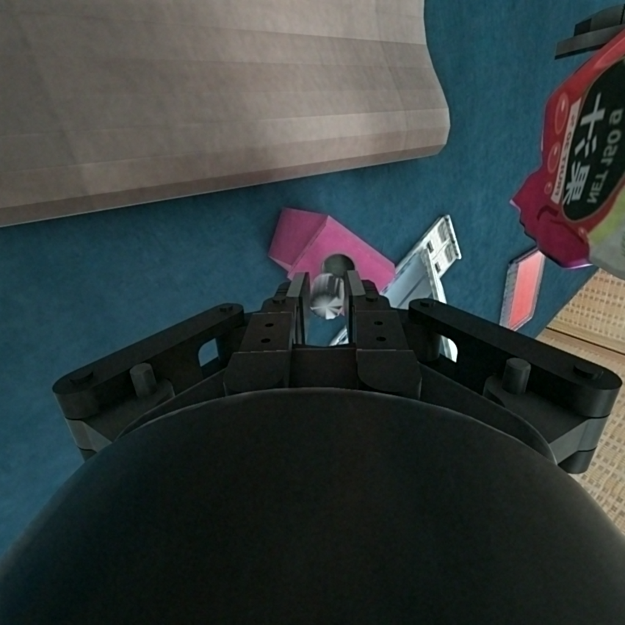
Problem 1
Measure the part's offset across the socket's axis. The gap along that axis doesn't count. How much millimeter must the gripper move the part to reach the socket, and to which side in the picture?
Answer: 3.4 mm to the right
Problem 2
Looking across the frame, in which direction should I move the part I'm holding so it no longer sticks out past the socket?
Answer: To the right.
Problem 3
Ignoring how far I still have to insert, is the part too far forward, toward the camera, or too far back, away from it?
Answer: It's too far forward.
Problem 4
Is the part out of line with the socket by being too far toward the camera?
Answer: Yes
